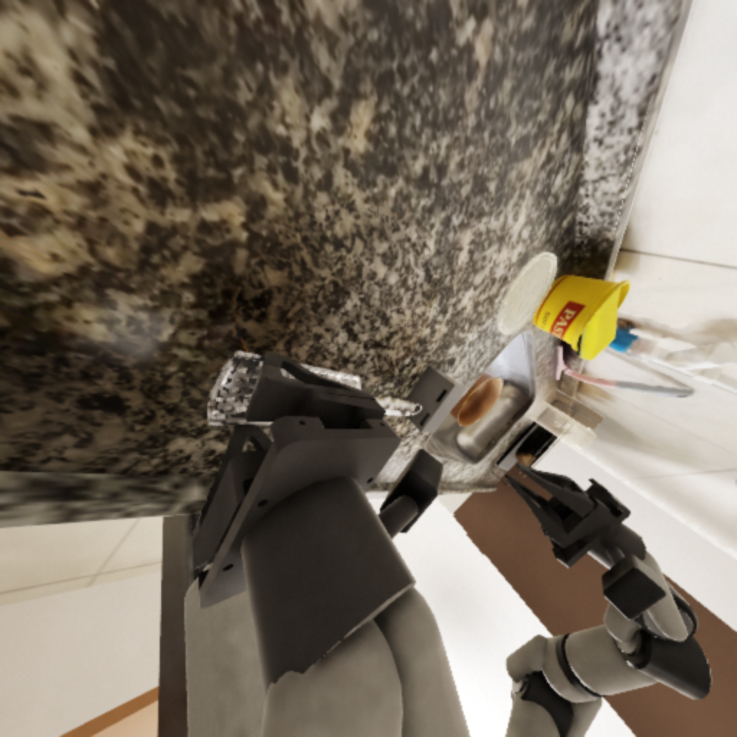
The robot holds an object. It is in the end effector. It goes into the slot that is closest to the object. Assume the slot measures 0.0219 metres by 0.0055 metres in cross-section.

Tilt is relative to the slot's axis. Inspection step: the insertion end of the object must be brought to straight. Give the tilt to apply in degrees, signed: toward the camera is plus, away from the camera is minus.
-2°
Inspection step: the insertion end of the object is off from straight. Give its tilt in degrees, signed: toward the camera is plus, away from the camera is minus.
2°
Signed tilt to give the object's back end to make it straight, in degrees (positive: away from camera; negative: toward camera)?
-2°
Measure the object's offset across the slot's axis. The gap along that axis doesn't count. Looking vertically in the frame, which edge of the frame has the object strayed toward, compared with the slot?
The top edge
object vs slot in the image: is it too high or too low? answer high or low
high
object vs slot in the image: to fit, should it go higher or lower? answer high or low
low
